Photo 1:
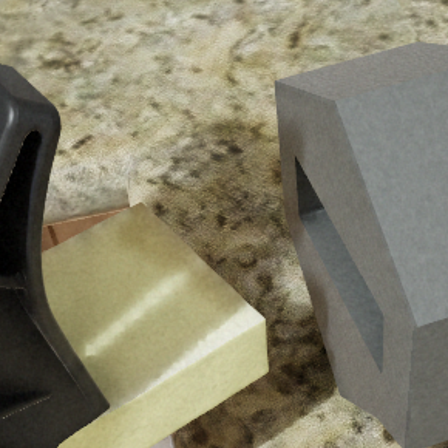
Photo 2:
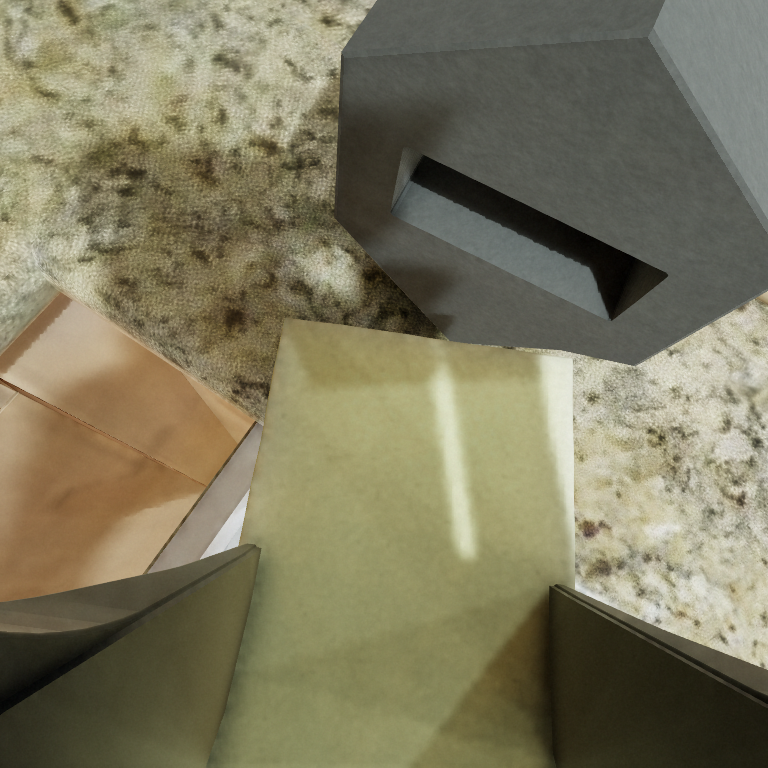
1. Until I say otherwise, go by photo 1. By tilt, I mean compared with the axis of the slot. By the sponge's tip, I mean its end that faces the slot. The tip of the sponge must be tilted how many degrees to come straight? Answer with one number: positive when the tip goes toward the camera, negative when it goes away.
+15°
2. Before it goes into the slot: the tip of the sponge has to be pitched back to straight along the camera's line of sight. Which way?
Toward the lens
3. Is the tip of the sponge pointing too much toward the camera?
No
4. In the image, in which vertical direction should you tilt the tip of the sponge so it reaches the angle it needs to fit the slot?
Down
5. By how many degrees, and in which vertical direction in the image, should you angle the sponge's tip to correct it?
12° down
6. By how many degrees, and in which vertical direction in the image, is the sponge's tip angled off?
12° up
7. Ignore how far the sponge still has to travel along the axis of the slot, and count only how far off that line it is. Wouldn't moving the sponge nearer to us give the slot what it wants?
Yes
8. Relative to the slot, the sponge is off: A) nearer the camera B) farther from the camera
B
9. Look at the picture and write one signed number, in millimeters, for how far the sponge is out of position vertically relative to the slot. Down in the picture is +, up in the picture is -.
-5.5 mm
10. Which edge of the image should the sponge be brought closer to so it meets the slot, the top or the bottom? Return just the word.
bottom
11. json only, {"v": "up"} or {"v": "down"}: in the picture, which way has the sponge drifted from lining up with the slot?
{"v": "up"}
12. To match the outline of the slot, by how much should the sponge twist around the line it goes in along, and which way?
Clockwise, 3°.
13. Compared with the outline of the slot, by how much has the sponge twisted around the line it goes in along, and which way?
Anticlockwise, 3°.
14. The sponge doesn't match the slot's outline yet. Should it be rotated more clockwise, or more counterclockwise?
It should be rotated more clockwise.
